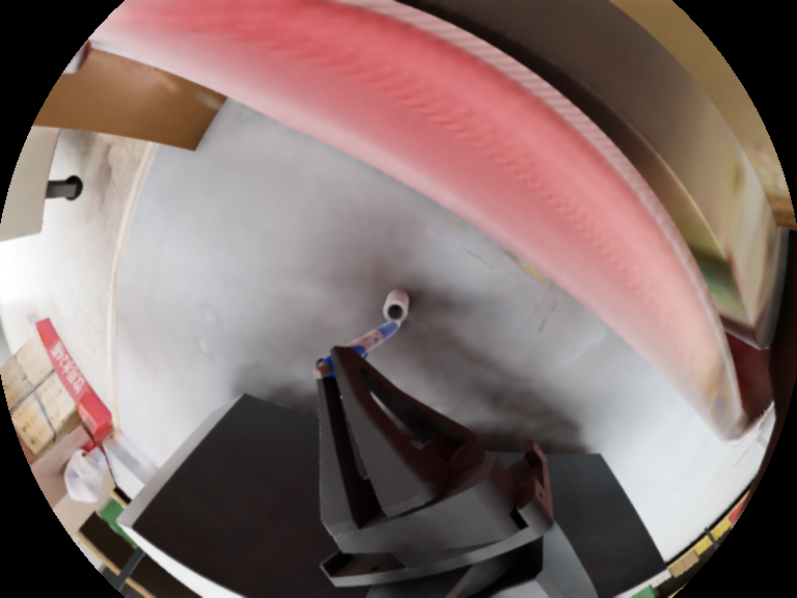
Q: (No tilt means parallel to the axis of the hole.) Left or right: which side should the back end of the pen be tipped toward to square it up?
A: Right

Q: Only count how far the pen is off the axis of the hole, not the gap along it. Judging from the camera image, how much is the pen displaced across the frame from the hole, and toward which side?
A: 4.9 mm toward the right

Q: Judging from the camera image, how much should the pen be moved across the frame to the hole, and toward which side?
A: 4.9 mm toward the left

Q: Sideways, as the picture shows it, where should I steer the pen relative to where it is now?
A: Further left

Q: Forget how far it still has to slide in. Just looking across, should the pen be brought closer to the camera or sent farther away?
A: closer

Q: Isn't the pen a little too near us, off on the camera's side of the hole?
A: No

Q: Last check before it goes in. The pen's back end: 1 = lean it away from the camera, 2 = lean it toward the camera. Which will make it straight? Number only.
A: 1

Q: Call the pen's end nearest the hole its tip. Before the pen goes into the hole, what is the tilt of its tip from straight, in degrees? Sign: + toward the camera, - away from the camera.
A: -8°

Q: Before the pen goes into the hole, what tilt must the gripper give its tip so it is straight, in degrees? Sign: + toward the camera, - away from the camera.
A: +8°
